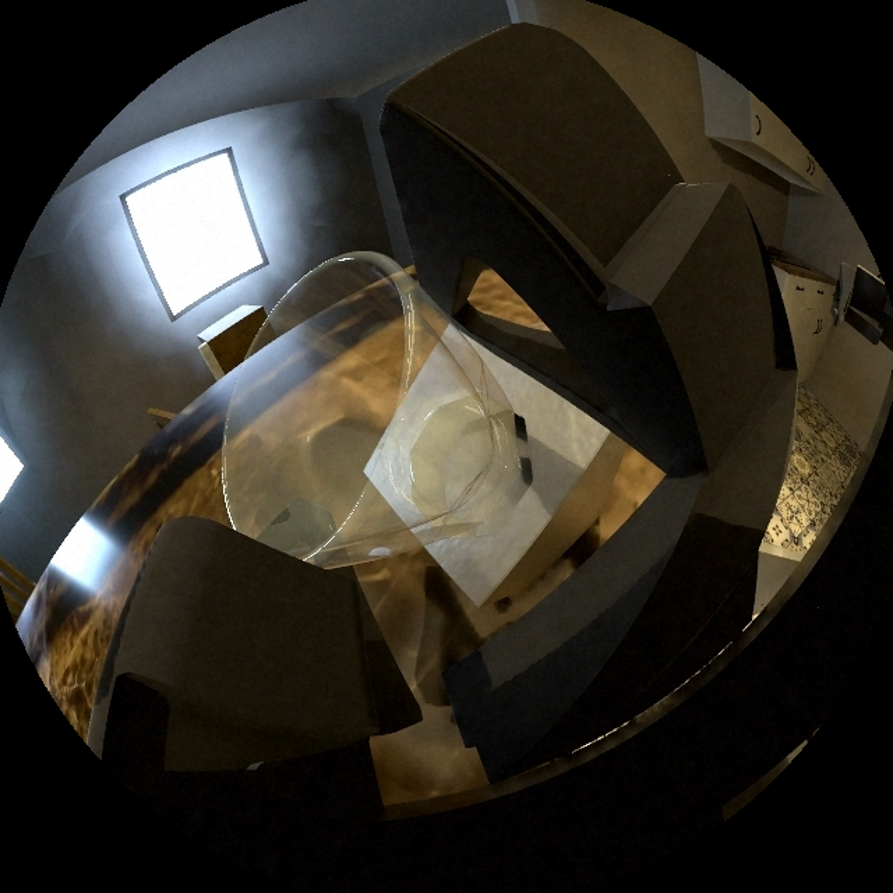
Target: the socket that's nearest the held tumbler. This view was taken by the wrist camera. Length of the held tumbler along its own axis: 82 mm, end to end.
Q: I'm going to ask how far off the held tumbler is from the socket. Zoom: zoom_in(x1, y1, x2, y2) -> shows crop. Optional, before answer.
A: zoom_in(210, 240, 680, 710)
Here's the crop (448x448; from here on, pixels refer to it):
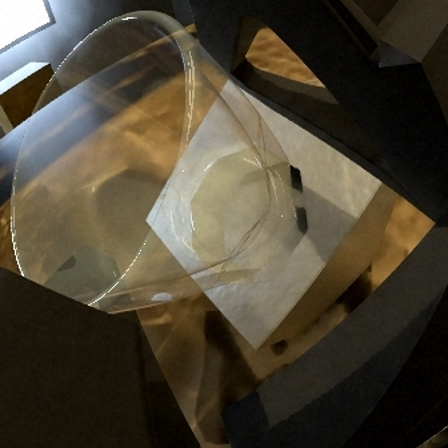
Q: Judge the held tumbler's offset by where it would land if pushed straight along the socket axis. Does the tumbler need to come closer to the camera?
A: No.
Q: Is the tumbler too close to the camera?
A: Yes.
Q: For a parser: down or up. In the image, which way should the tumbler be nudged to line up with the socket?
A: down
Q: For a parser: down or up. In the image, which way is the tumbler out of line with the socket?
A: up
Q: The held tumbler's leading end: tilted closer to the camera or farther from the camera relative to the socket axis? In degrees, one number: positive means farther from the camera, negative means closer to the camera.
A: 6.0
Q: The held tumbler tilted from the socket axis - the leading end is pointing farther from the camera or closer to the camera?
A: Farther
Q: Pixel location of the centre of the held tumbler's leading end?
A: (232, 205)
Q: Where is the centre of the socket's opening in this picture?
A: (241, 213)
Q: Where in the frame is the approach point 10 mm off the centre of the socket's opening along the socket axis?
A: (229, 210)
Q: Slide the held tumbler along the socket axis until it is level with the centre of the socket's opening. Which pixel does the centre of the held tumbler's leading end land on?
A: (252, 211)
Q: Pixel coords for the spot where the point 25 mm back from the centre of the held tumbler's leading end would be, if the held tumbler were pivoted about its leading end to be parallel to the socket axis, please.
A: (194, 193)
